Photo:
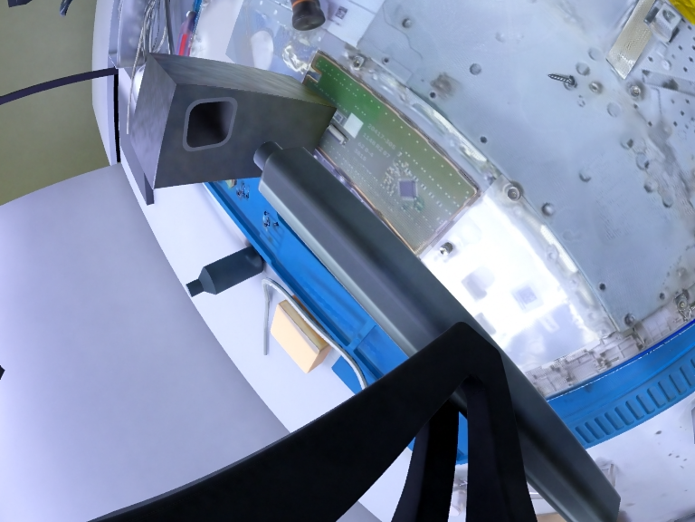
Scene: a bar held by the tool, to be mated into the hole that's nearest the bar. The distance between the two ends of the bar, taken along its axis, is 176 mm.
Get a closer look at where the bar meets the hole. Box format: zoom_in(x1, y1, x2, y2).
zoom_in(130, 40, 420, 330)
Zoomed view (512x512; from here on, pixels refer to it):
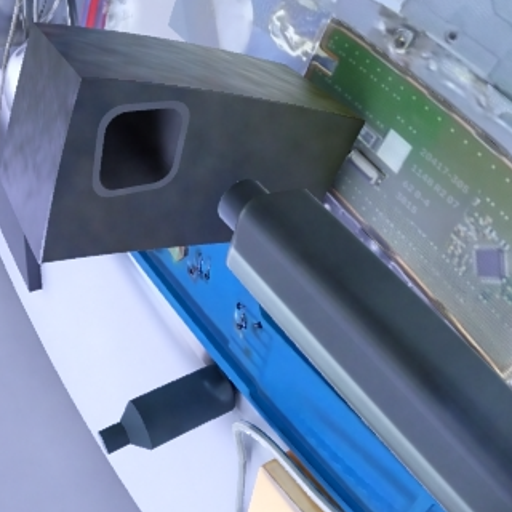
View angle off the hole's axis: 38.1°
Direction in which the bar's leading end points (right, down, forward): [-0.66, -0.71, 0.24]
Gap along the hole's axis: 26.3 mm
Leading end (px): [239, 199]
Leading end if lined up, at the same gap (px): [197, 214]
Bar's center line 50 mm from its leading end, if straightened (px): [419, 386]
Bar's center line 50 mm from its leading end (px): [420, 388]

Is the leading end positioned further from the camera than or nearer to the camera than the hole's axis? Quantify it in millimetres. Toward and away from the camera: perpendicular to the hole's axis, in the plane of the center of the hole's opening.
Further, 4.8 mm
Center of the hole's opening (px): [140, 149]

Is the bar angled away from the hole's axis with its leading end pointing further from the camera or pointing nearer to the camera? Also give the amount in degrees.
Nearer, 1.8°

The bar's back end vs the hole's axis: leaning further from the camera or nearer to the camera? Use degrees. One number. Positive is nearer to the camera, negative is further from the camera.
-1.8
